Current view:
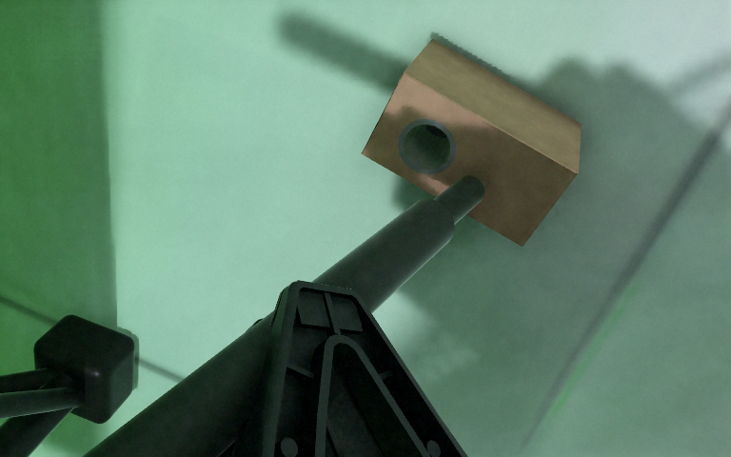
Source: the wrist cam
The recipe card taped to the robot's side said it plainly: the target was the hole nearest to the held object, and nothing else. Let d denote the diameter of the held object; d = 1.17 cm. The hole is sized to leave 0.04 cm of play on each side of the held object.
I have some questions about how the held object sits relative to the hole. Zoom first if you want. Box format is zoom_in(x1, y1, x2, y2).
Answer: zoom_in(400, 90, 630, 320)
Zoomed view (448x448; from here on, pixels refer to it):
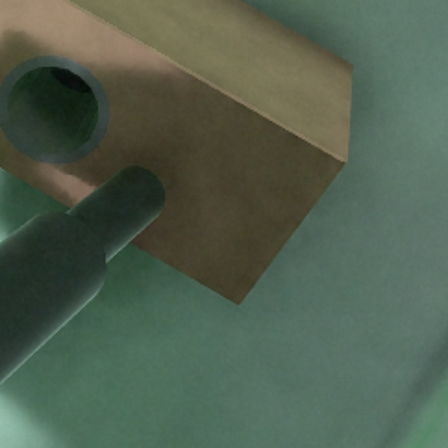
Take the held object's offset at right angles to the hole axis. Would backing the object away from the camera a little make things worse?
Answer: Yes
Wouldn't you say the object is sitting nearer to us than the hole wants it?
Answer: No
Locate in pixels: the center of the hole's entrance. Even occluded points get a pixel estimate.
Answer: [52, 110]
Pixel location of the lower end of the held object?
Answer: [139, 192]
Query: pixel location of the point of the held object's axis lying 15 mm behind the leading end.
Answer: [91, 233]
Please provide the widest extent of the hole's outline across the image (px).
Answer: 94 px
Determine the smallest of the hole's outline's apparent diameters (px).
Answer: 85 px
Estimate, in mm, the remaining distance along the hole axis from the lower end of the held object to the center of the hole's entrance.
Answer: 7.1 mm
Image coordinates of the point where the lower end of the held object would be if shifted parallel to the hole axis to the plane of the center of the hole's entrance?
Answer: [147, 170]
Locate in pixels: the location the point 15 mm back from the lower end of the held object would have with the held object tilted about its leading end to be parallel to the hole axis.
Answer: [120, 243]
